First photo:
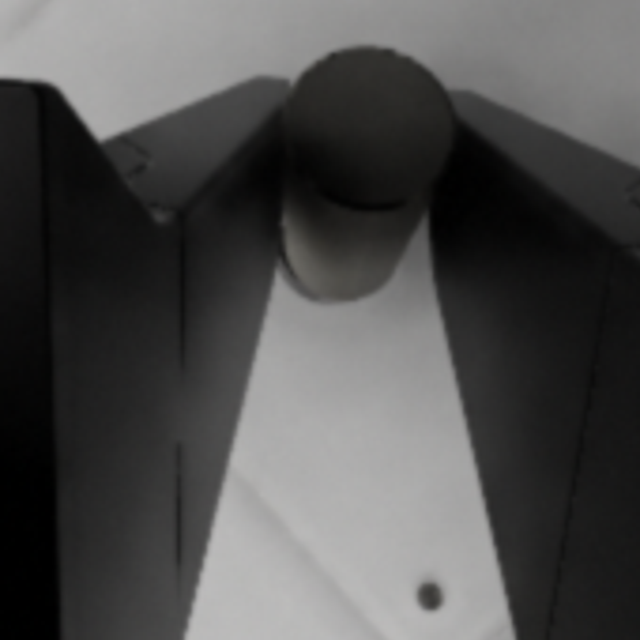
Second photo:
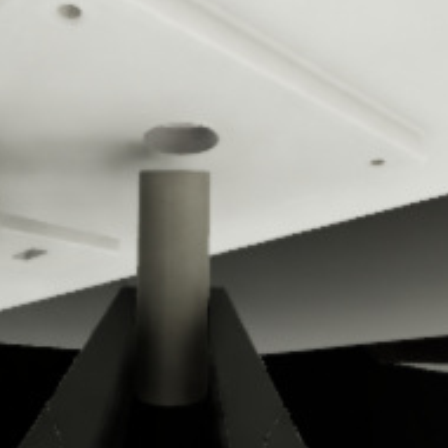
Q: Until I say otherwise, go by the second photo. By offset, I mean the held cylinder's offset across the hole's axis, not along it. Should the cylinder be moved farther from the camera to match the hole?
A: No
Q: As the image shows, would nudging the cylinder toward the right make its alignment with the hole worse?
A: No
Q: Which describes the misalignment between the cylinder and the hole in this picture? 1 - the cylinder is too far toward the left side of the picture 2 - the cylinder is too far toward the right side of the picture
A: 1
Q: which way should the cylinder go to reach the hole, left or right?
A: right
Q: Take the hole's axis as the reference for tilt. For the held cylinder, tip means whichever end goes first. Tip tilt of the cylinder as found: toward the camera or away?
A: As found, the tip is tilted 22° toward the camera.
